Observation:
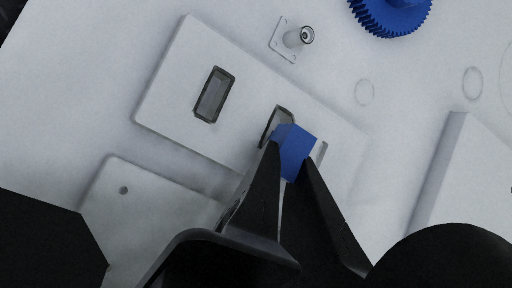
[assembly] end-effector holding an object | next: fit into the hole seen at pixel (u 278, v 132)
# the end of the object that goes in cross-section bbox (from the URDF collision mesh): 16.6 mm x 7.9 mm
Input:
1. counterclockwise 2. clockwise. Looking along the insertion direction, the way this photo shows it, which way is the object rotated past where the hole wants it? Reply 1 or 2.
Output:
2
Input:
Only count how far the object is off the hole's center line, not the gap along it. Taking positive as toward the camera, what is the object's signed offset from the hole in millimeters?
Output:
+6 mm
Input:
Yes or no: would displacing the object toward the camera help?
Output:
No
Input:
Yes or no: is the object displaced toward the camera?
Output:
Yes
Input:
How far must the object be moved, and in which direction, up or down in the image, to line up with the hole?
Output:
9 mm up
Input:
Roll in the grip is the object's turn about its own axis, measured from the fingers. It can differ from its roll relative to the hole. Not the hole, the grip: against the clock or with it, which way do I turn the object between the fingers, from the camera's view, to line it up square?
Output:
against
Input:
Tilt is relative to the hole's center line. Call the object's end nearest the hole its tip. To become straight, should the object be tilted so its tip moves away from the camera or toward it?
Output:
It should be tilted so its tip moves toward the camera.
